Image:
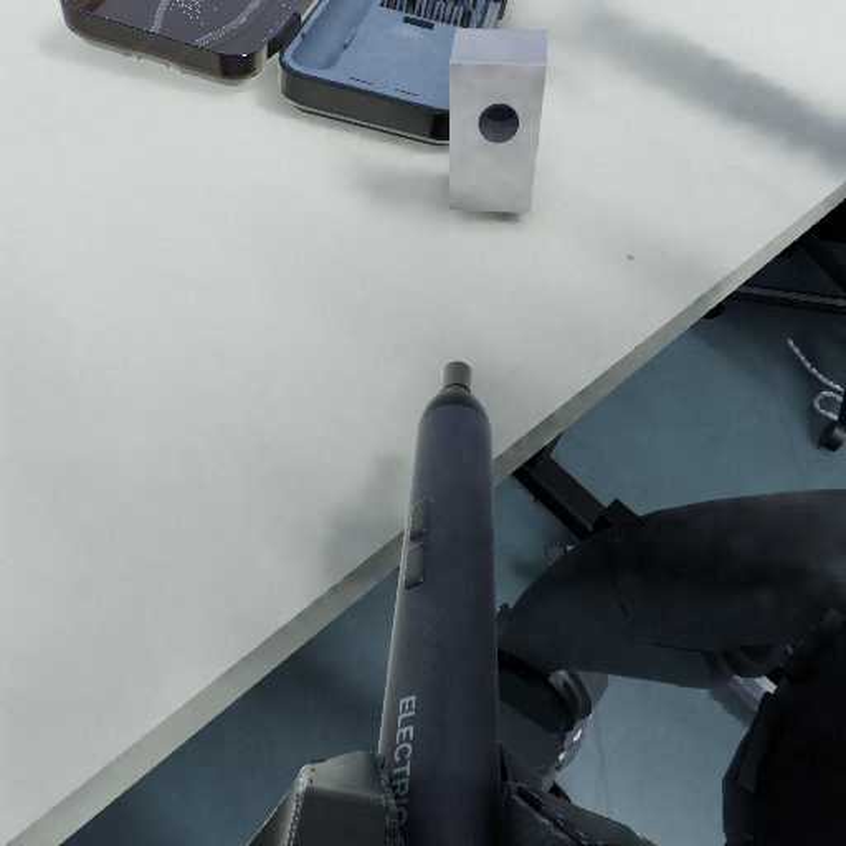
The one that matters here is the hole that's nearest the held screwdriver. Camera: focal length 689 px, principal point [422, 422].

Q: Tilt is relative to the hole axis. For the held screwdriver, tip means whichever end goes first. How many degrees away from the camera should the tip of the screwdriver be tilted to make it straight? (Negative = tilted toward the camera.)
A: -15°
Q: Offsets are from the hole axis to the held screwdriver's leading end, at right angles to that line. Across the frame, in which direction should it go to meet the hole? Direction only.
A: right
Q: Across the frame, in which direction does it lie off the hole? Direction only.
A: left
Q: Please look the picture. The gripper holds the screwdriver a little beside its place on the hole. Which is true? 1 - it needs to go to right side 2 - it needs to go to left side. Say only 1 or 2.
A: 1
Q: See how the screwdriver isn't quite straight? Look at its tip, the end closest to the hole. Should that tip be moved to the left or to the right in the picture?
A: Right
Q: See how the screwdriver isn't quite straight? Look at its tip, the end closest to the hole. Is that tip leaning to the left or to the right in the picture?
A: Left
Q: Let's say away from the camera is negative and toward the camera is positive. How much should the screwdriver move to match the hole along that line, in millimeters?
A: +8 mm
